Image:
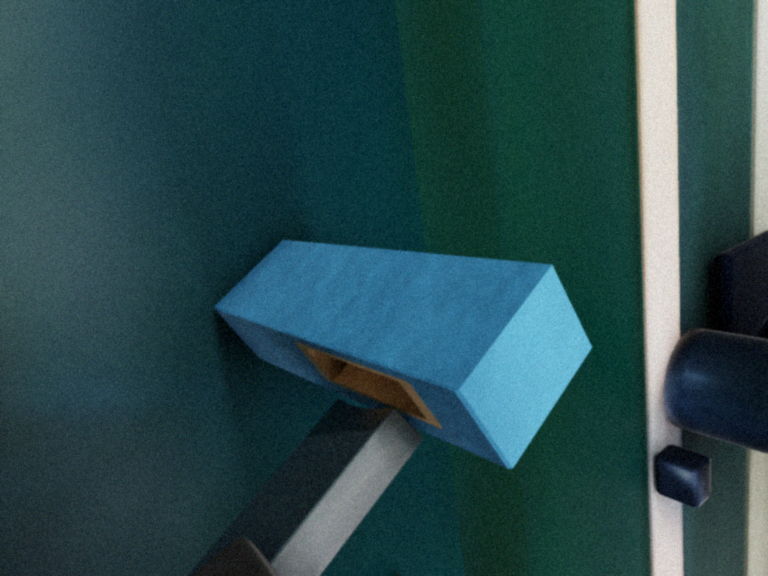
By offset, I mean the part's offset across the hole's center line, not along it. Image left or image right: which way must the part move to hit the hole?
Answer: Image left
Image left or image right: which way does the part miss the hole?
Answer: Image right
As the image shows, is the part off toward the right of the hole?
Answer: Yes
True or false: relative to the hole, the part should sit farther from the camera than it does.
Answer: False
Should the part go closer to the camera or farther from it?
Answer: Closer
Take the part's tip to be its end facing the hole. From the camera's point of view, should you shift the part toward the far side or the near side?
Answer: The near side
